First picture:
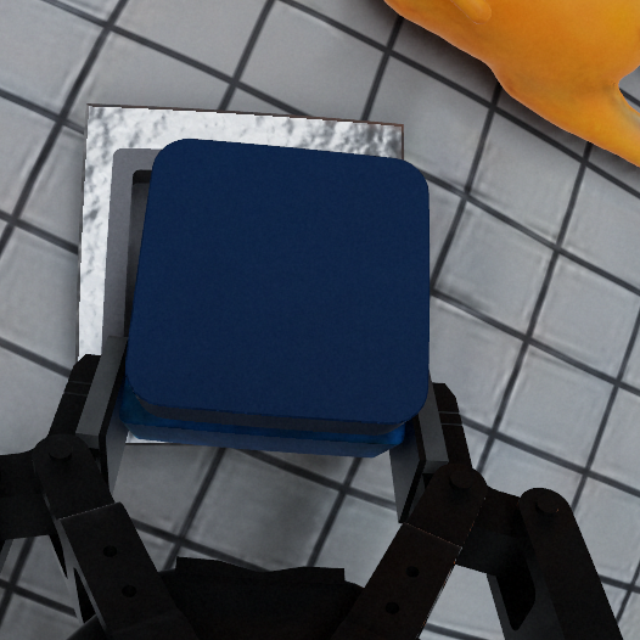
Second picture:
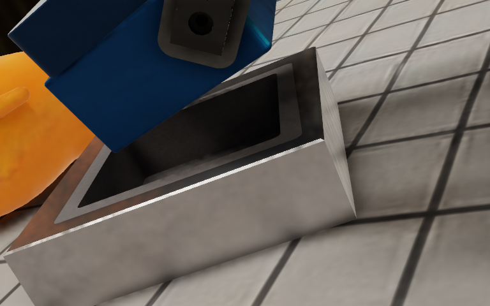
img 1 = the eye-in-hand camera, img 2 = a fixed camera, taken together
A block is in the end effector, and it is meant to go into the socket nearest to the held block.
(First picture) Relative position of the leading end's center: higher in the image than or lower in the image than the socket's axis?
lower
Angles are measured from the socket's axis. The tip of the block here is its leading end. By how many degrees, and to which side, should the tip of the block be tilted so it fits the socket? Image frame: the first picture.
7° to the left
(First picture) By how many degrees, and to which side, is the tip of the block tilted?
7° to the right
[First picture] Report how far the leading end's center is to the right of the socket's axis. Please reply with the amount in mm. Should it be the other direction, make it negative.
+5.4
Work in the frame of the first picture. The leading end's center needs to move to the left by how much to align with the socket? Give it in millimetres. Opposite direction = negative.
+5.4
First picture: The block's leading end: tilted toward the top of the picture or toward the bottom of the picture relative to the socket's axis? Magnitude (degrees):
15° down
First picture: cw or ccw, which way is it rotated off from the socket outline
cw
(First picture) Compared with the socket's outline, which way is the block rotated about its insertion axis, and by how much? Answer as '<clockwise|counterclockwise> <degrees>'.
clockwise 8
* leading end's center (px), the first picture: [270, 333]
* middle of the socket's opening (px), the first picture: [239, 284]
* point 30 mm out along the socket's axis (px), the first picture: [256, 278]
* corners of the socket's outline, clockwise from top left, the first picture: [128, 163], [350, 175], [348, 401], [121, 401]
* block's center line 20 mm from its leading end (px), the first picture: [275, 313]
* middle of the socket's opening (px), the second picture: [187, 134]
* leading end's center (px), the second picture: [202, 60]
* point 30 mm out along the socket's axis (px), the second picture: [150, 57]
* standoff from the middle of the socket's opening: 21.0 mm
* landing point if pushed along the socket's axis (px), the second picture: [227, 114]
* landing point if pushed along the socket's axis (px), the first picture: [256, 333]
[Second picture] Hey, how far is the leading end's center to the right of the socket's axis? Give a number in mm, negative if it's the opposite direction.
+15.6
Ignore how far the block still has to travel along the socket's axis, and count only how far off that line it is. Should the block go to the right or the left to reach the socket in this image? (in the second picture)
The left
